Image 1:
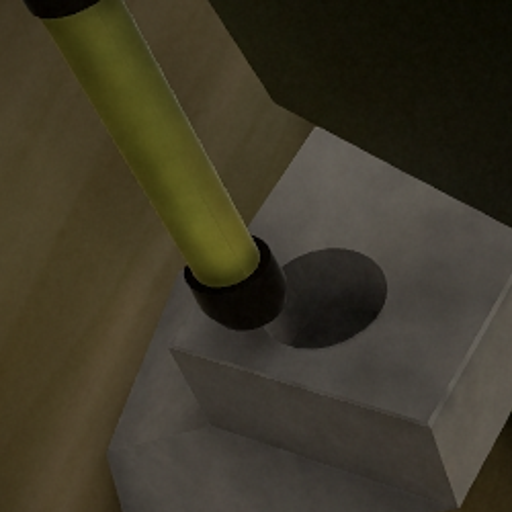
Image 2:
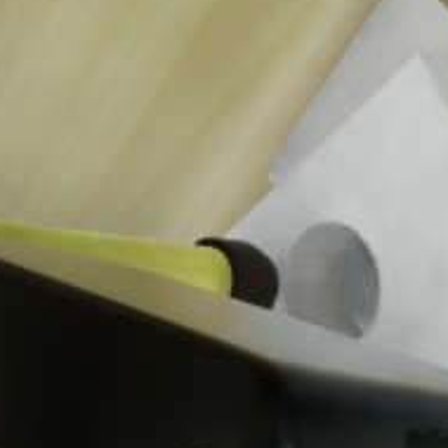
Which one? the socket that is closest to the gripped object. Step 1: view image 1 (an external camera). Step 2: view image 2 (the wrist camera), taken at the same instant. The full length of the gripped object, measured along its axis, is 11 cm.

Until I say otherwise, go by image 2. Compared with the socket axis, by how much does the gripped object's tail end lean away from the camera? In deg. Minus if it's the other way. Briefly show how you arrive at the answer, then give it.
Leading end at (252, 285)
20 mm back along its center line: (151, 269)
If it were straight, that would be at (147, 286)
The difference has a component of 3.9 px toward the camera
At about 5.13 px/mm, that's 3.9 / 5.13 = 0.8 mm
Its tail end leans asin(0.8 / 20) = 2° that way, so its leading end points away from the camera
=> -2

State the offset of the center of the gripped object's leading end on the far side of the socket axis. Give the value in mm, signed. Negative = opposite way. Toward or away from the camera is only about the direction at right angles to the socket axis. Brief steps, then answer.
Image 2: leading end at (252, 285), socket at (330, 285)
Image 1: leading end at (250, 306), socket at (322, 297)
Let g be the gap along the axis, d the offset away from image 2's camera, and s the offset downward in image 2
s ≈ -0.2 mm
In image 2 it looks 11.2 mm out along the axis: 0.65 g + 0.76 d = 11.2
In image 1 it looks -9.6 mm across the axis (right is positive): -0.98 d + 0.21 s = -9.6
Solving: g = 5.8 mm, d = 9.8 mm
=> 9.8

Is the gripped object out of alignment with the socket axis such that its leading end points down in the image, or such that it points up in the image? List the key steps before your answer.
Leading end at (252, 285)
20 mm back along its center line: (151, 269)
If it were straight, that would be at (147, 286)
The difference has a component of 17.2 px up in the image
At about 7.6 px/mm, that's 17.2 / 7.6 = 2.3 mm
Its tail end leans asin(2.3 / 20) = 7° that way, so its leading end points down in the image
=> down
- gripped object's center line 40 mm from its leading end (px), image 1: (146, 65)
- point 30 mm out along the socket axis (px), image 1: (261, 144)
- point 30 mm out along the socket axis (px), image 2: (175, 288)
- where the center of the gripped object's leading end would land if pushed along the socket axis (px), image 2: (280, 284)
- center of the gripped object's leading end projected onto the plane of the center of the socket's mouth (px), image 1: (262, 332)

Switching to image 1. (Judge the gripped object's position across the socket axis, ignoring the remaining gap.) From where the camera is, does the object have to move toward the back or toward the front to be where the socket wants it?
back

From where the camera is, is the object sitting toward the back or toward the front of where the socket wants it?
front
